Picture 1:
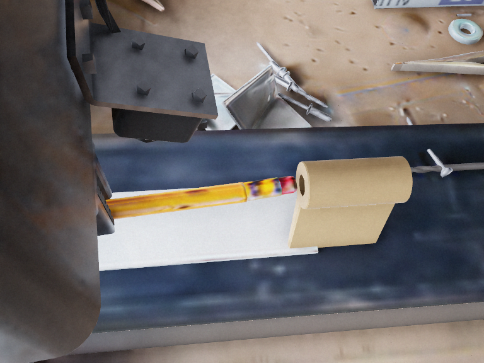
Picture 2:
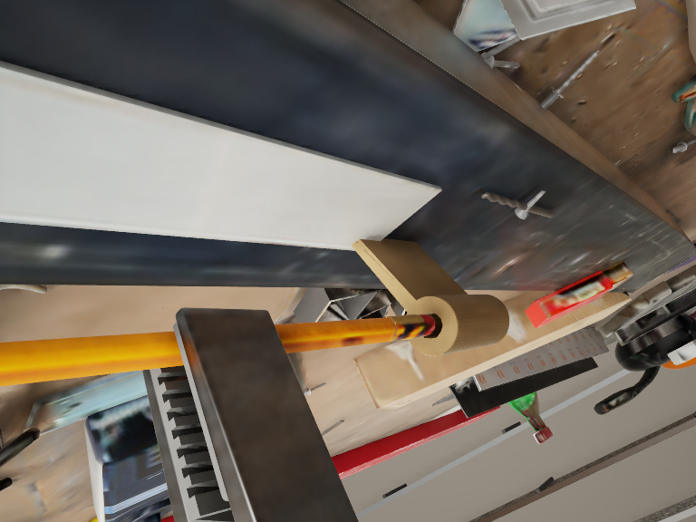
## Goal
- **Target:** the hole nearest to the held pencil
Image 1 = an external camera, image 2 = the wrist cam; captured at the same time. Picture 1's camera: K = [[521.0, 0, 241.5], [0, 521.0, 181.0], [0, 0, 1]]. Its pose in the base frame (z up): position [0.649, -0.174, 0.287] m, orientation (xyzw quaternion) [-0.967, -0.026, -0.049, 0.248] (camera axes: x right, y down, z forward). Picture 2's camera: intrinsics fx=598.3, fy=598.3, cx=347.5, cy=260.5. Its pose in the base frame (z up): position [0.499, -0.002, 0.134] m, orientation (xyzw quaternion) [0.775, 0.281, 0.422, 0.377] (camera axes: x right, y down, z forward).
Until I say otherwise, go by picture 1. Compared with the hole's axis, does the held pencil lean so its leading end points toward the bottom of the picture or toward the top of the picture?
up
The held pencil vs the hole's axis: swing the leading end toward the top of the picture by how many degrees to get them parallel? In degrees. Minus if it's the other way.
-5
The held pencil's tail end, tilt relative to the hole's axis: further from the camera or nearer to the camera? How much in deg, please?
0°
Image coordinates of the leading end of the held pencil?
(295, 184)
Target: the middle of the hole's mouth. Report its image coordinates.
(302, 185)
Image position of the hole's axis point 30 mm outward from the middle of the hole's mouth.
(234, 189)
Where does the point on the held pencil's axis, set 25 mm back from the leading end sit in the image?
(239, 191)
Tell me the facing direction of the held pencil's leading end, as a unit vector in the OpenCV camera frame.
[0.98, -0.14, 0.15]
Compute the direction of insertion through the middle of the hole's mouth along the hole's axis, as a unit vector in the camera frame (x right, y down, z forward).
[0.99, -0.06, 0.15]
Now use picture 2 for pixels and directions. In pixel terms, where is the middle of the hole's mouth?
(430, 325)
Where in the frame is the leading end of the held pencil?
(428, 324)
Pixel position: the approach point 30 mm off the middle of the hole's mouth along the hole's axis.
(383, 331)
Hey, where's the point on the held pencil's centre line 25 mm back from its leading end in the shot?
(383, 329)
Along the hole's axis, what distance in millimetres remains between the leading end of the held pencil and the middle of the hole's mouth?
3 mm
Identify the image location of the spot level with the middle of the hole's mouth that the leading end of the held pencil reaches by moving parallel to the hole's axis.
(432, 324)
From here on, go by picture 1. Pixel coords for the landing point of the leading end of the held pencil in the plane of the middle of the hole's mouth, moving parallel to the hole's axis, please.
(301, 183)
